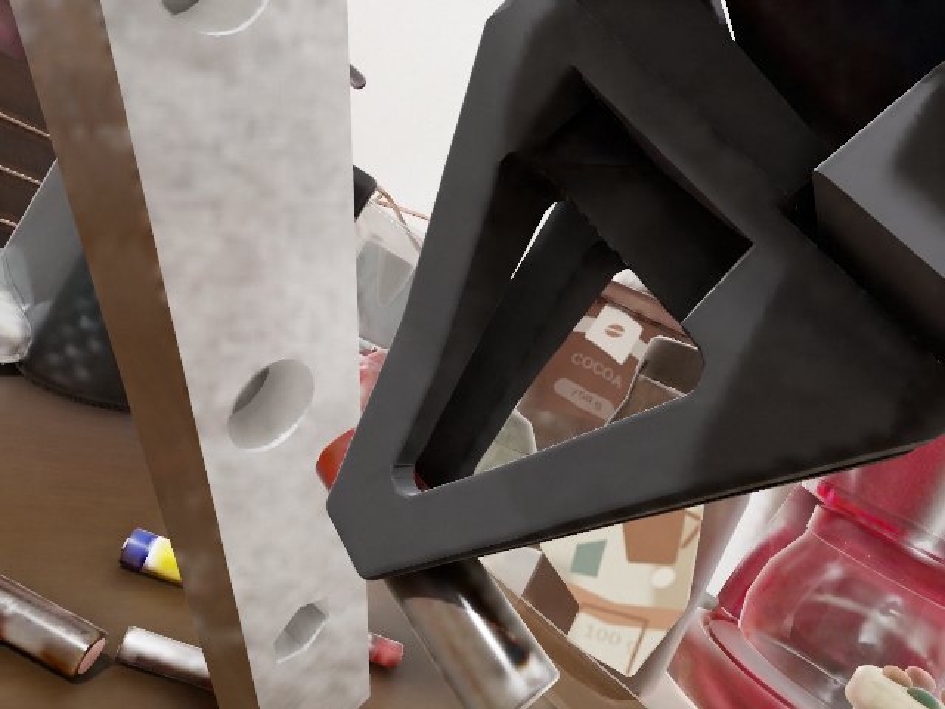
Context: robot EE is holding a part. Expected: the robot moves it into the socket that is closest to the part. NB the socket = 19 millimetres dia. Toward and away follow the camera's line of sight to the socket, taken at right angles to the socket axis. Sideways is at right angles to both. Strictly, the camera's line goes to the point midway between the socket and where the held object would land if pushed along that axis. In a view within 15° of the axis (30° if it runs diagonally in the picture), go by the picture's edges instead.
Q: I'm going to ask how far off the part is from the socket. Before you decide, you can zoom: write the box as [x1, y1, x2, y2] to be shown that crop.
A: [110, 179, 640, 709]
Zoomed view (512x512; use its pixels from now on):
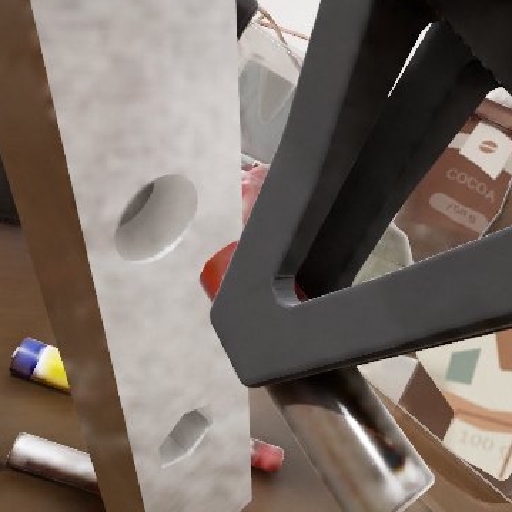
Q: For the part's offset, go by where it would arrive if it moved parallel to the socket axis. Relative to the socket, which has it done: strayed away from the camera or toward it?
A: away
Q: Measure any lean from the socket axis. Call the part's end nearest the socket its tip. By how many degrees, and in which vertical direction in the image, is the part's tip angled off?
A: 18° up
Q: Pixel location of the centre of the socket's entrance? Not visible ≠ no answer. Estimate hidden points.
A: [158, 219]
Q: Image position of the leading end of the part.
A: [230, 256]
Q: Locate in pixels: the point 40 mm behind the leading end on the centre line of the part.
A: [358, 450]
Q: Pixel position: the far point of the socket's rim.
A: [183, 237]
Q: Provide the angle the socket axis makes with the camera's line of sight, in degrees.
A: 50 deg
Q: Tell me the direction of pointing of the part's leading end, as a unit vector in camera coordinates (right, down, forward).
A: [-0.58, -0.68, 0.45]
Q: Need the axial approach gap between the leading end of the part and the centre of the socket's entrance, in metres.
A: 0.0171 m
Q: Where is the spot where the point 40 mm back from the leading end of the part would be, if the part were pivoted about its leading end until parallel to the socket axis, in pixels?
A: [411, 383]
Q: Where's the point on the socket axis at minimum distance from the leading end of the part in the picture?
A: [219, 263]
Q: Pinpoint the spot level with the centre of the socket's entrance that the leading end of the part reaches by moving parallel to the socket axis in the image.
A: [169, 213]
